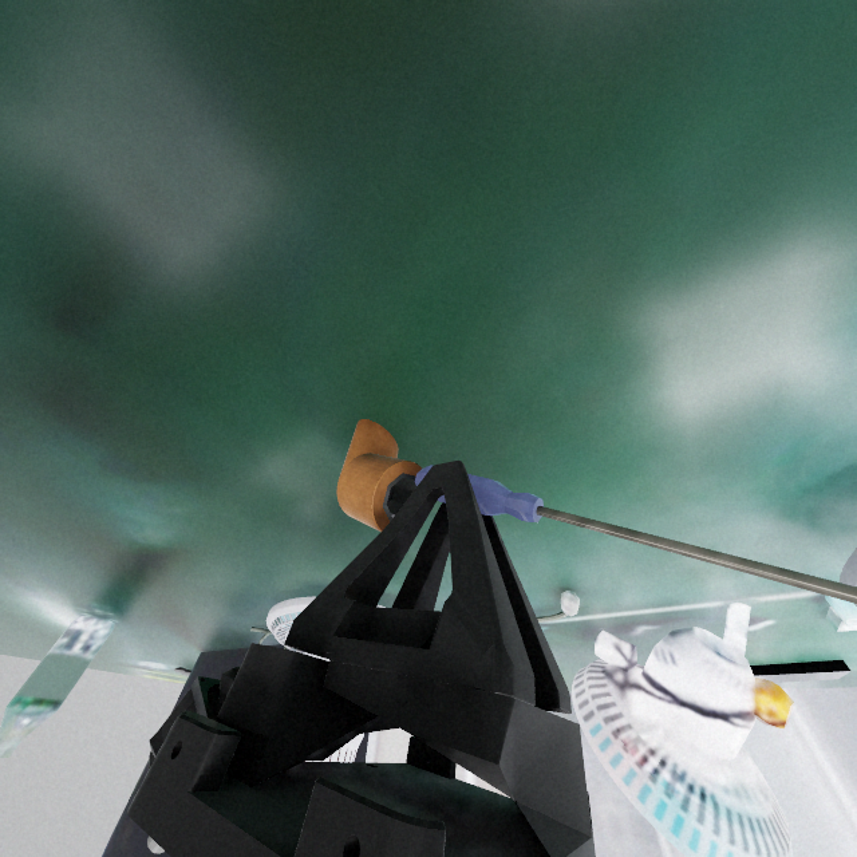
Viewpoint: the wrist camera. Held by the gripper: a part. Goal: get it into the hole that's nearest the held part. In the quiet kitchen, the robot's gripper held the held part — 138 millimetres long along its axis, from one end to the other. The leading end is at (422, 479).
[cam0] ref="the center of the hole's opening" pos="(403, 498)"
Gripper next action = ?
Move the part 11.1 mm down in the image and 6.2 mm toward the camera. Then slide it straight in.

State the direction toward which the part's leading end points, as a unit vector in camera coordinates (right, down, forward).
[-0.72, -0.07, 0.69]

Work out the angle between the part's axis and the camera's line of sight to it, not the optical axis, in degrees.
47

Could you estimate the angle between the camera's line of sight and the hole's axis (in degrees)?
44

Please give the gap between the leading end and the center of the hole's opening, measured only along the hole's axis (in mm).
2.0

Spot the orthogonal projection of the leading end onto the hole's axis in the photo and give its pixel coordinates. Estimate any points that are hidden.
(406, 499)

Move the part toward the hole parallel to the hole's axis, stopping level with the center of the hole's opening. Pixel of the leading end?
(419, 478)

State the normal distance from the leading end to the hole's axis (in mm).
12.7

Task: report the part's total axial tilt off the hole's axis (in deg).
1
